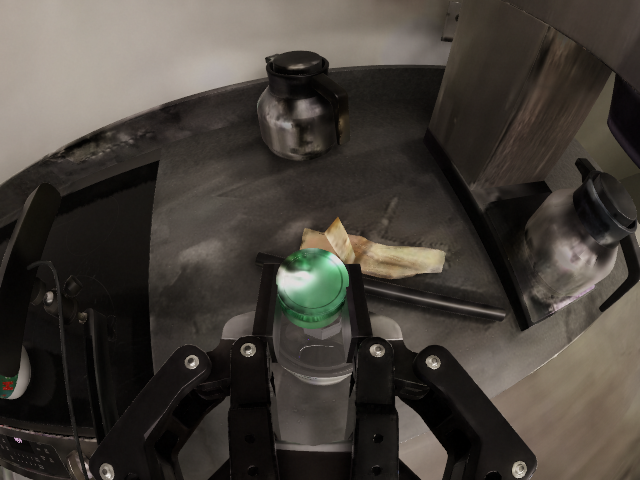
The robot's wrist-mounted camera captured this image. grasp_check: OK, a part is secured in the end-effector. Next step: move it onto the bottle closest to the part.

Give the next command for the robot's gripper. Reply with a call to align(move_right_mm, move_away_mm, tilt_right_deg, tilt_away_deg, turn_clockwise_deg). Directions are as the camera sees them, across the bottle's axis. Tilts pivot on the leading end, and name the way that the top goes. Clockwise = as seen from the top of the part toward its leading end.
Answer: align(4.4, -3.1, -1, 0, 0)

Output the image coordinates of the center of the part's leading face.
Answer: x=311, y=297

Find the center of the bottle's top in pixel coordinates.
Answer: x=321, y=307

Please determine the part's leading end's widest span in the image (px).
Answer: 66

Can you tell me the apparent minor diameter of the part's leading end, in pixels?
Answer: 62

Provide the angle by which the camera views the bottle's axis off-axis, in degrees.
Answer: 17.9

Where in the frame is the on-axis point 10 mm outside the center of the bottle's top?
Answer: x=321, y=300

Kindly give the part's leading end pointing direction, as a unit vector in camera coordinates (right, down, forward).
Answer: [-0.03, 0.53, 0.85]

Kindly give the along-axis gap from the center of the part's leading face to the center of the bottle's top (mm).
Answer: 6.6

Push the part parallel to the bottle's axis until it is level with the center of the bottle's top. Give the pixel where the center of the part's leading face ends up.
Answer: x=312, y=301
